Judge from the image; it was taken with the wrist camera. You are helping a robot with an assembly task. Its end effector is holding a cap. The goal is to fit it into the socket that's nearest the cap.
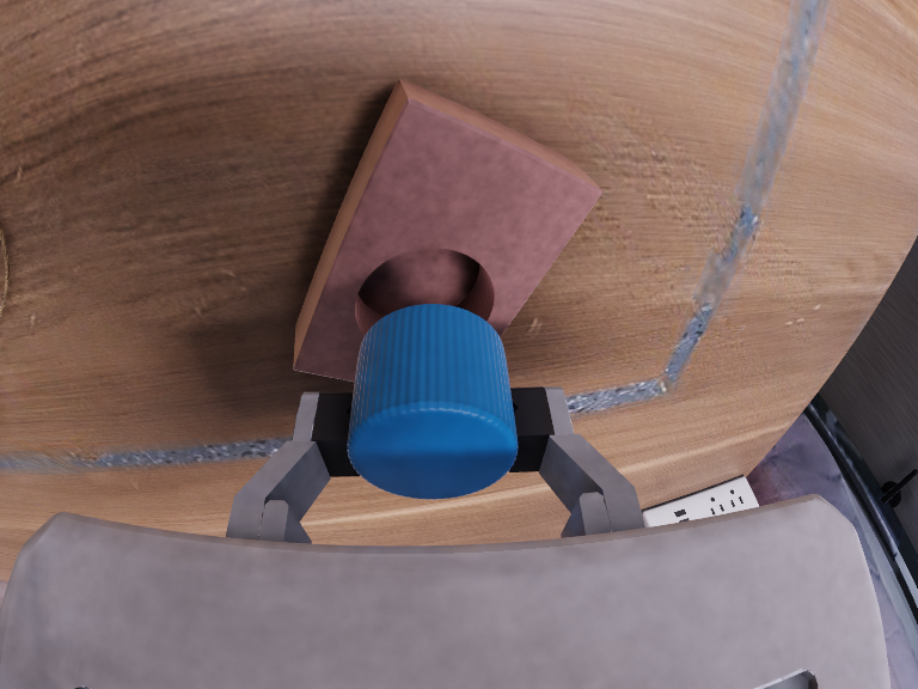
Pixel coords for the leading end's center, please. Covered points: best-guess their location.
(431, 361)

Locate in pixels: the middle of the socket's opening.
(425, 307)

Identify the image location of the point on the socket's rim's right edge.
(494, 292)

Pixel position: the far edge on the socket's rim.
(436, 355)

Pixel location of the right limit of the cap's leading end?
(504, 352)

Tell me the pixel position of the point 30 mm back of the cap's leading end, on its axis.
(432, 449)

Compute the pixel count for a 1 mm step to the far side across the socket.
2.3

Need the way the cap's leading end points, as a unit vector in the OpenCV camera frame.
[-0.05, -0.68, 0.73]

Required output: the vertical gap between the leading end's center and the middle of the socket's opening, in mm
26 mm

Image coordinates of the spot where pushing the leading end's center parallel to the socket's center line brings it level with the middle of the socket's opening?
(418, 303)

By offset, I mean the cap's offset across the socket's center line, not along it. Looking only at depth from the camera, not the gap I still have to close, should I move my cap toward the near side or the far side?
Toward the far side.

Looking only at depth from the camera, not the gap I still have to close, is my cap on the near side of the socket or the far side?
It's on the near side.

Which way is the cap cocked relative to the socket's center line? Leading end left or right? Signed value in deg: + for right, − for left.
9

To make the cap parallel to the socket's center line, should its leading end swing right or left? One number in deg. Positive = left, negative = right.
9

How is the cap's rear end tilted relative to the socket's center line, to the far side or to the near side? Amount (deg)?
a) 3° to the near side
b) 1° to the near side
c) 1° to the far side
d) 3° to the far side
a

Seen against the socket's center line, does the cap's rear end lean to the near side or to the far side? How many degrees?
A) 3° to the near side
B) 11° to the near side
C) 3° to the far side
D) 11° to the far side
A

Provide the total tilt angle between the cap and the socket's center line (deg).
9°
